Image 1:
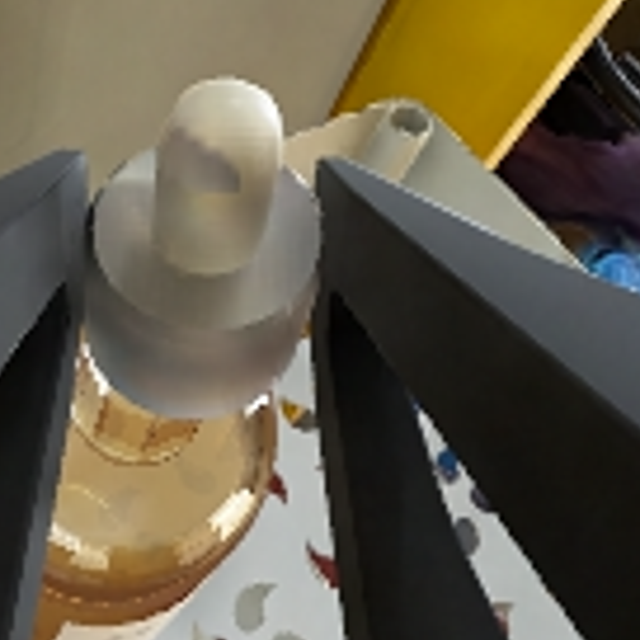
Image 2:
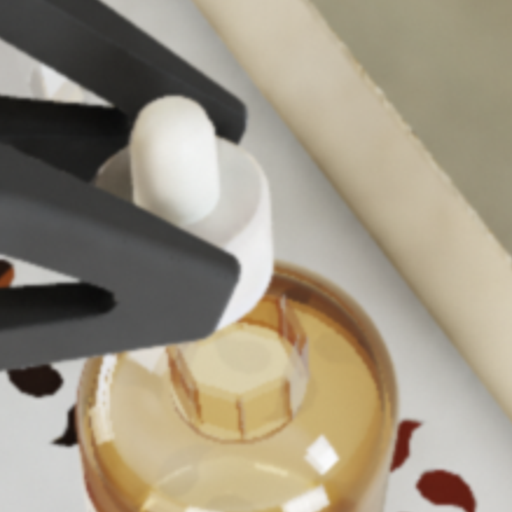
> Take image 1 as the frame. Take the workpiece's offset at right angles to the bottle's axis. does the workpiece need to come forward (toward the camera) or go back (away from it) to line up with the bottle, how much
back, 6 mm
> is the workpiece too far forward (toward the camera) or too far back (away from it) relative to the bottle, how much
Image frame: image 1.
too far forward, 6 mm
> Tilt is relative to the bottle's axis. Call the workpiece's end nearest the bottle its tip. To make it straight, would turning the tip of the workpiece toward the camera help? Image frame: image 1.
Yes
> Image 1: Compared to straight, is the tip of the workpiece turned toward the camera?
No
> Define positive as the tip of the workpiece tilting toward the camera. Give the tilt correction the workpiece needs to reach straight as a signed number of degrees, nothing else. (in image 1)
6
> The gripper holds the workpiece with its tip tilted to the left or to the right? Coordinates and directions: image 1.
The tip is tilted to the right.
